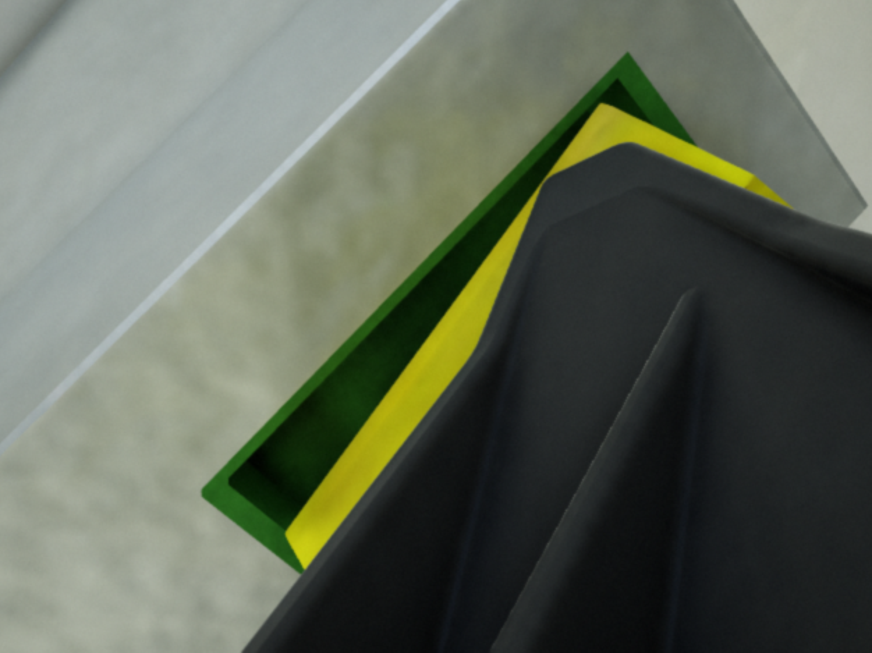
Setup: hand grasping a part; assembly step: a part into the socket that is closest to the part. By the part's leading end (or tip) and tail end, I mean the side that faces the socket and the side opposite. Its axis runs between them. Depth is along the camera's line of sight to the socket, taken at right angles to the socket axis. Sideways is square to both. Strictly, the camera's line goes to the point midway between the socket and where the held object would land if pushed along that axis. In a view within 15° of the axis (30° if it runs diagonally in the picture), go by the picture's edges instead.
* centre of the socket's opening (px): [508, 363]
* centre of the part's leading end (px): [527, 380]
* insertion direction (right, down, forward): [-0.41, -0.30, 0.86]
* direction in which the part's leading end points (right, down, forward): [-0.41, -0.27, 0.87]
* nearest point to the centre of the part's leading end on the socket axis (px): [517, 371]
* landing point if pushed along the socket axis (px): [518, 372]

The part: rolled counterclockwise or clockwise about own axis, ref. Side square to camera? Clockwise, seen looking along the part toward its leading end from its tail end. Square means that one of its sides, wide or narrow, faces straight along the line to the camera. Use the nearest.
counterclockwise

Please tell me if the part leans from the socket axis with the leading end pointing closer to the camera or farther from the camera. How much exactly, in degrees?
farther, 1°

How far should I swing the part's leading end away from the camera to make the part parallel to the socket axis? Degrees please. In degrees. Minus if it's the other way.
-1

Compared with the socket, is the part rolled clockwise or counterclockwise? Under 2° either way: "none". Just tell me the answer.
counterclockwise

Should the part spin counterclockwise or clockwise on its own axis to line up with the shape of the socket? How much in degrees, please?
clockwise, 9°

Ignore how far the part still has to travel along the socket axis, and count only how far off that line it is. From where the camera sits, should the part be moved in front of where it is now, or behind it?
in front

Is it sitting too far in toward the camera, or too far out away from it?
Too far out away from it

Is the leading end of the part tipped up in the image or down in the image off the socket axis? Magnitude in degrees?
down, 1°

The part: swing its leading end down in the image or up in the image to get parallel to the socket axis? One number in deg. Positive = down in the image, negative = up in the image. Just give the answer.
-1
